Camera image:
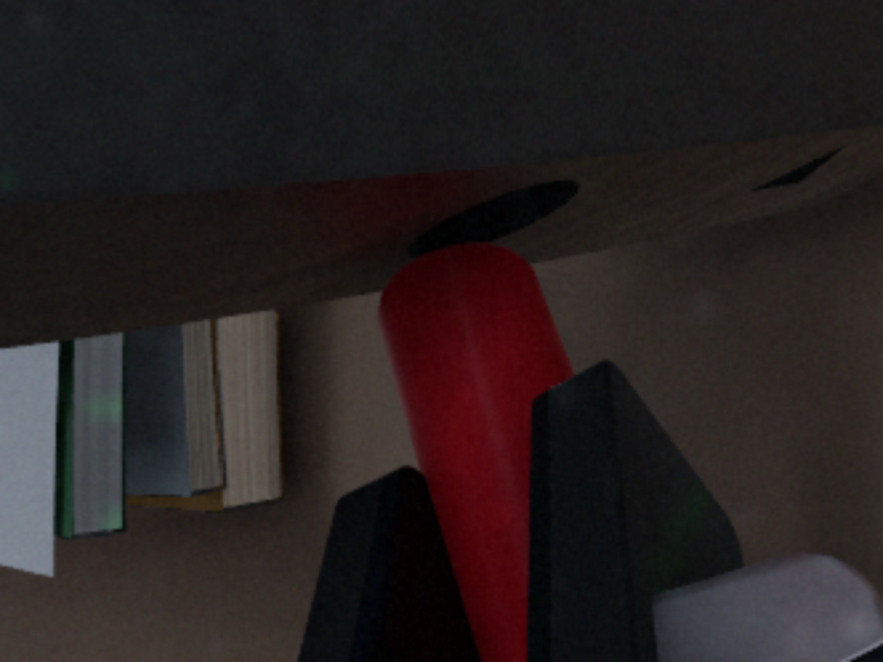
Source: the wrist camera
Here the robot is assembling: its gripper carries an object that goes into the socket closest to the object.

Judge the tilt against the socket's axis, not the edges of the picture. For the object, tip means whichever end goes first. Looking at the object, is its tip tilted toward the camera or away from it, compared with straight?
away
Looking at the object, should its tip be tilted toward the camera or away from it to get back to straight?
toward
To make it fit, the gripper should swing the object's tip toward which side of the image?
Left
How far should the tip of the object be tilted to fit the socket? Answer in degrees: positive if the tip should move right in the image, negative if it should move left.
-2°
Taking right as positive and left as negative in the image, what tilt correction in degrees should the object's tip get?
-2°
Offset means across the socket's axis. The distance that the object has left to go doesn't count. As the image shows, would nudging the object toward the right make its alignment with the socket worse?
No
